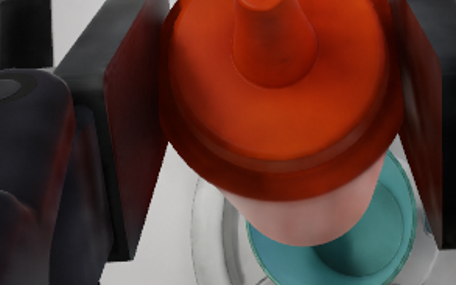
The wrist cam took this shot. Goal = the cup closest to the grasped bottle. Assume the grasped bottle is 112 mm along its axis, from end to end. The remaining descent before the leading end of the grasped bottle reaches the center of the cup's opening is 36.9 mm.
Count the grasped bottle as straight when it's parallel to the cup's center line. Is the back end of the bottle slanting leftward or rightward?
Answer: It slants rightward.
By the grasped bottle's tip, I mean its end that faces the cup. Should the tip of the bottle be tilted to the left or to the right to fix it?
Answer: The tip should be tilted to the right.
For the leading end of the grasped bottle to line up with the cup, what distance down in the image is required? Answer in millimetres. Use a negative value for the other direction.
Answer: 7.2
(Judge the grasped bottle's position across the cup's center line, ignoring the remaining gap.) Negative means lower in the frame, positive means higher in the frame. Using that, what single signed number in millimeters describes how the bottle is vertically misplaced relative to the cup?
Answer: +7.2 mm
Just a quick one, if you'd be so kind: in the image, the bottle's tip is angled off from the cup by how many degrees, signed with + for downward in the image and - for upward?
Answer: +2°
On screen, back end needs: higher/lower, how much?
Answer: Lower, 2°
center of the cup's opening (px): (328, 212)
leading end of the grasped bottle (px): (302, 169)
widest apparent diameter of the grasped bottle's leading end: 149 px
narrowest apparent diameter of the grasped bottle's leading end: 145 px
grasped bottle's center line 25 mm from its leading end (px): (297, 149)
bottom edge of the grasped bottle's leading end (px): (303, 246)
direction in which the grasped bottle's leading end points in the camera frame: [0.09, 0.41, 0.91]
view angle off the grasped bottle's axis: 9 degrees
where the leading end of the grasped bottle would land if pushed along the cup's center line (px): (324, 185)
